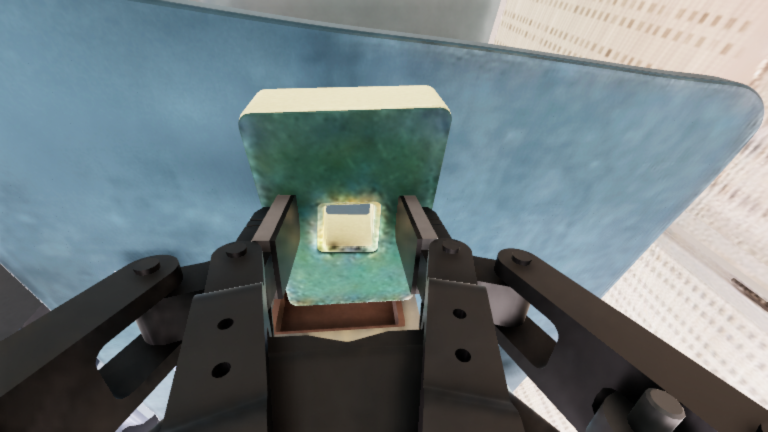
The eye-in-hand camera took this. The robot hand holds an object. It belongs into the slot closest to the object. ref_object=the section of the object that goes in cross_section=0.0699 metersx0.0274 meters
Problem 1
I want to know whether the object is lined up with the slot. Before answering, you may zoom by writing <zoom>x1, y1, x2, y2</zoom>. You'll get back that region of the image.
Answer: <zoom>200, 40, 560, 400</zoom>
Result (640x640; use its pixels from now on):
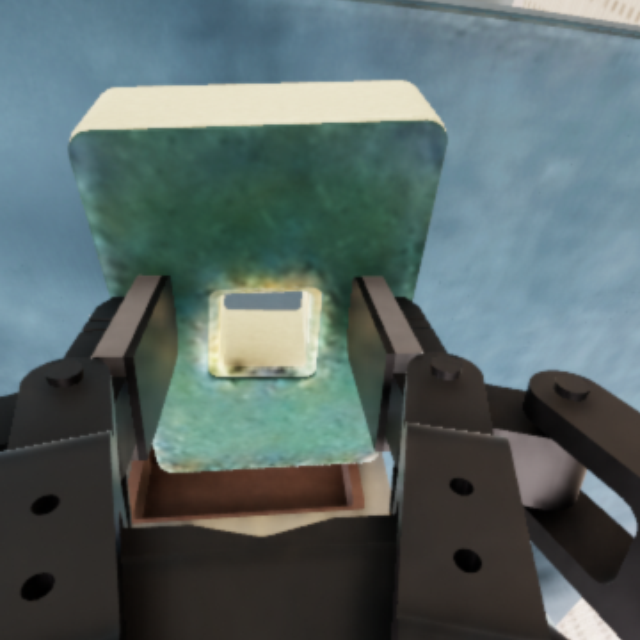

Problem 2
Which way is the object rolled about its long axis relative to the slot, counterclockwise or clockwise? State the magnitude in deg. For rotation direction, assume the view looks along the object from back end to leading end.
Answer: 1 deg clockwise
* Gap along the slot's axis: 17.1 mm
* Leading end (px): [270, 434]

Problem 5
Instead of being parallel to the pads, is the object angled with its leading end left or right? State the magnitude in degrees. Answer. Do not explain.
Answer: 1 deg right
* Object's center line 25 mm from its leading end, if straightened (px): [270, 383]
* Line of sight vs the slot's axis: 34 deg

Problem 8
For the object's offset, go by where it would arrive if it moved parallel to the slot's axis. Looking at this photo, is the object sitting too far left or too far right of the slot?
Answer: It's sitting too far right.

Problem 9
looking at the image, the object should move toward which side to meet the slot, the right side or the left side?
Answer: the left side

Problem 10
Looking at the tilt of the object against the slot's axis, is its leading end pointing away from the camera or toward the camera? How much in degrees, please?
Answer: 0 deg

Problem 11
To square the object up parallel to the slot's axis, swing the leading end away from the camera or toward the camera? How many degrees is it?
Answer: 0 deg
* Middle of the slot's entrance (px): [246, 473]
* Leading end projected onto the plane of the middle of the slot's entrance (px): [269, 464]
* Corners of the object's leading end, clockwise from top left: [175, 407], [360, 400], [372, 464], [164, 475]
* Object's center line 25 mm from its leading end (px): [268, 383]

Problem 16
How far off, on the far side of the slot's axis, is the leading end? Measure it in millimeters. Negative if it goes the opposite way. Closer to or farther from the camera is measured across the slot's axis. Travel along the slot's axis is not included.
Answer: 2.8
